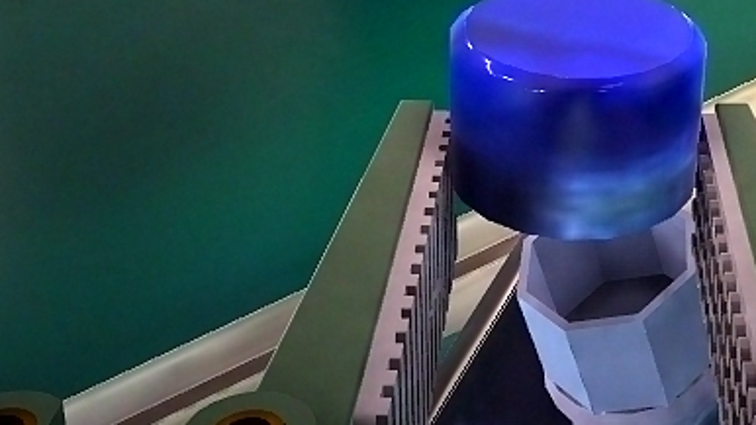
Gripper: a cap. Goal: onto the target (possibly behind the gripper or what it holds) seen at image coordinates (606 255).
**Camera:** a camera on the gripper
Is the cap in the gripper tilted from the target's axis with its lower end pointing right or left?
Left
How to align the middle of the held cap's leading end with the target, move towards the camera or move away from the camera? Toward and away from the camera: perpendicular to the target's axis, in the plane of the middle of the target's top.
Away
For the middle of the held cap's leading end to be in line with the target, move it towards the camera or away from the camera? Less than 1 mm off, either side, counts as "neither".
Away
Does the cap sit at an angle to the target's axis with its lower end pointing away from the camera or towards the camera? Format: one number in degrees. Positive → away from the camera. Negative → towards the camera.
-7
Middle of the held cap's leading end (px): (572, 168)
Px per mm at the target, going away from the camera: 4.8
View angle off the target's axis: 47°
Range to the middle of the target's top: 20.1 cm
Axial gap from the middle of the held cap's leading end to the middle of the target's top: 21.1 mm
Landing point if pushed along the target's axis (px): (607, 277)
